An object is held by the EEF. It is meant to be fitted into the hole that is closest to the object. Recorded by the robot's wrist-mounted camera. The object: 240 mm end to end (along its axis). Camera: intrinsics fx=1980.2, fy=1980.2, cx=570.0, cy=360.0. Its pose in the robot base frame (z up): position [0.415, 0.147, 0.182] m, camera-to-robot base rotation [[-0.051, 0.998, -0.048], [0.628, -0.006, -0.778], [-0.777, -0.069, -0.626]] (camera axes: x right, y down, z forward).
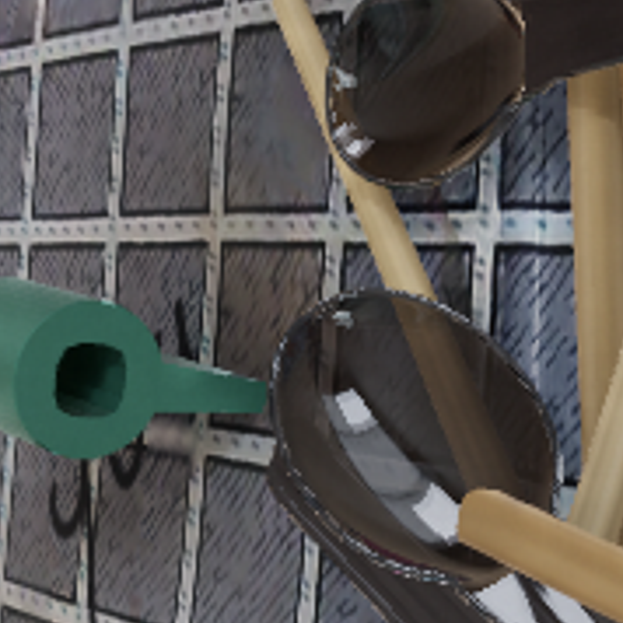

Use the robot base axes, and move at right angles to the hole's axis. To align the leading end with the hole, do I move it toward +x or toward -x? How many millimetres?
0.7 mm -x
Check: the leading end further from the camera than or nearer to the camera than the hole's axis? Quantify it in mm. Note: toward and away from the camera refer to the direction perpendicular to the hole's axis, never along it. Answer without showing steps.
2.7 mm further
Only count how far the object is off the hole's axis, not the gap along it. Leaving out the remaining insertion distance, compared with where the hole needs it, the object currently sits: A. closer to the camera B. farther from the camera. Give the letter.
B
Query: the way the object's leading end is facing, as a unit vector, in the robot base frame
[-0.20, -0.98, -0.04]
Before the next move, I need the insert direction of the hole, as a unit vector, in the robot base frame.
[-0.15, -0.99, 0.00]
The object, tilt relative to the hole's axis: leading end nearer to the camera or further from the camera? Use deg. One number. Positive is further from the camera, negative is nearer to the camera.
1
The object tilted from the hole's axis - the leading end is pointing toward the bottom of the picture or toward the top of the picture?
Up
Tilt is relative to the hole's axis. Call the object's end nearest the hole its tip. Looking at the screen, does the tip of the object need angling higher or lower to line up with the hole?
Lower
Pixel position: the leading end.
(477, 515)
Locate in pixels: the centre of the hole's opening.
(90, 380)
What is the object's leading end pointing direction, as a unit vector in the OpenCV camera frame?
[-0.57, -0.20, 0.80]
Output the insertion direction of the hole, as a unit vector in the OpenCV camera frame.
[-0.61, -0.14, 0.78]
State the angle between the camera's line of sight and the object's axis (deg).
36
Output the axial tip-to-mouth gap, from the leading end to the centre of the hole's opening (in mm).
110.2
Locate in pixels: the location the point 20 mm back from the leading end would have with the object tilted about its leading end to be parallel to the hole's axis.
(574, 549)
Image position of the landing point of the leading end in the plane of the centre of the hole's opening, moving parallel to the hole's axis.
(104, 385)
